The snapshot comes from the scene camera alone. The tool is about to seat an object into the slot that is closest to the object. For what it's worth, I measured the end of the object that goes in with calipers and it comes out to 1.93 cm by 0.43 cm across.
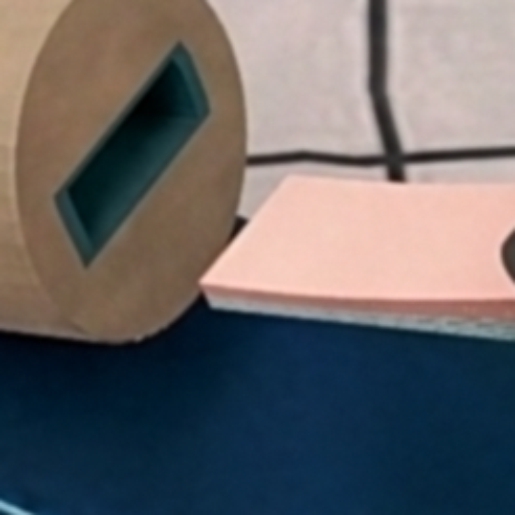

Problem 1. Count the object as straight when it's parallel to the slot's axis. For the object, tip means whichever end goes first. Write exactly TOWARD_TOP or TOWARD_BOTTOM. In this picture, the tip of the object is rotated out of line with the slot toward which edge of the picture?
TOWARD_BOTTOM
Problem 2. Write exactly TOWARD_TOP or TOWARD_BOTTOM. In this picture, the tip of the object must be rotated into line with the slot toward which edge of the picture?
TOWARD_TOP
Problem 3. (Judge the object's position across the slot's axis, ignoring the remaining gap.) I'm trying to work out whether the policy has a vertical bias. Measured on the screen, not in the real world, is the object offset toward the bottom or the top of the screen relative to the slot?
Bottom
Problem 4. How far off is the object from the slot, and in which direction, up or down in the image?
9 mm down
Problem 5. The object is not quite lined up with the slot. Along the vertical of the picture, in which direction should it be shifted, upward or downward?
Upward
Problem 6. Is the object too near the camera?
Yes
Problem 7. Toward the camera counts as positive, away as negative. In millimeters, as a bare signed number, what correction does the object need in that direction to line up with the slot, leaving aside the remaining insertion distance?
-1
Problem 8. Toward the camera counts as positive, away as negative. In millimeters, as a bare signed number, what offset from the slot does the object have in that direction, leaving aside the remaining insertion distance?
1
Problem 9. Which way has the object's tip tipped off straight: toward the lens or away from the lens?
Away from the lens, by 3°.
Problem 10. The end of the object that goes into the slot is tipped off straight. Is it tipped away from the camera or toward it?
away
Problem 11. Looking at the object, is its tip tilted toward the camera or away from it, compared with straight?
away
